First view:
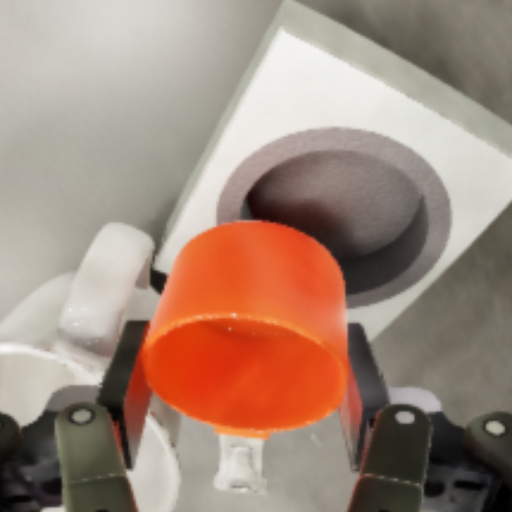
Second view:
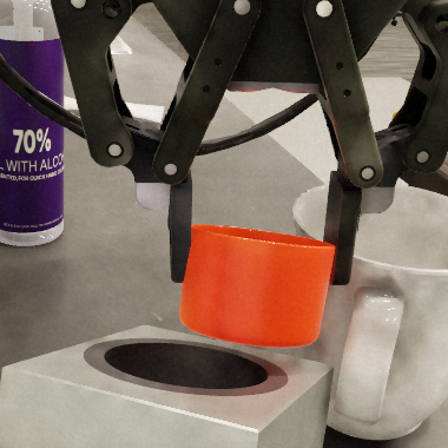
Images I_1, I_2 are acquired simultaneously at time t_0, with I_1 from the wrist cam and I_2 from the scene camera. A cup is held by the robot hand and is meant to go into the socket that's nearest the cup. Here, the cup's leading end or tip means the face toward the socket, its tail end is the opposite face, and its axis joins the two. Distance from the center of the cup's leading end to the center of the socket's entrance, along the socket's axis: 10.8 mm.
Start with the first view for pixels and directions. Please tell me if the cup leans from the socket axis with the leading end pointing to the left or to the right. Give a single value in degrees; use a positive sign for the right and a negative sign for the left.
0

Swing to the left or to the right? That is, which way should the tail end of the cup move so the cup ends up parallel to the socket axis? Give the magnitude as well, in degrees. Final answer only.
0 degrees

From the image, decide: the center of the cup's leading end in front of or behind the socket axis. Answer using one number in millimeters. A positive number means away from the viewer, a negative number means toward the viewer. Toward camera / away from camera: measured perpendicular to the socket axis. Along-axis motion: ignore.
+12.4

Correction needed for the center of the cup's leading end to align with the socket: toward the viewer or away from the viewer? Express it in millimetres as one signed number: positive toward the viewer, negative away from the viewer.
+12.4
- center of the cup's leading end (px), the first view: (257, 282)
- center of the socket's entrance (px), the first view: (334, 231)
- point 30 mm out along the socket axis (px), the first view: (334, 309)
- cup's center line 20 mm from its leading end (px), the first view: (250, 335)
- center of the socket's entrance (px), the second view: (186, 363)
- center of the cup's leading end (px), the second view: (248, 331)
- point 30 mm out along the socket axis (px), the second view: (198, 276)
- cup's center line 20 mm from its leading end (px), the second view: (255, 276)
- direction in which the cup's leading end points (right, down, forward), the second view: [-0.14, 0.99, 0.02]
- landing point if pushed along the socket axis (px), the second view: (244, 361)
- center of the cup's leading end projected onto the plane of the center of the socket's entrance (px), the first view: (261, 256)
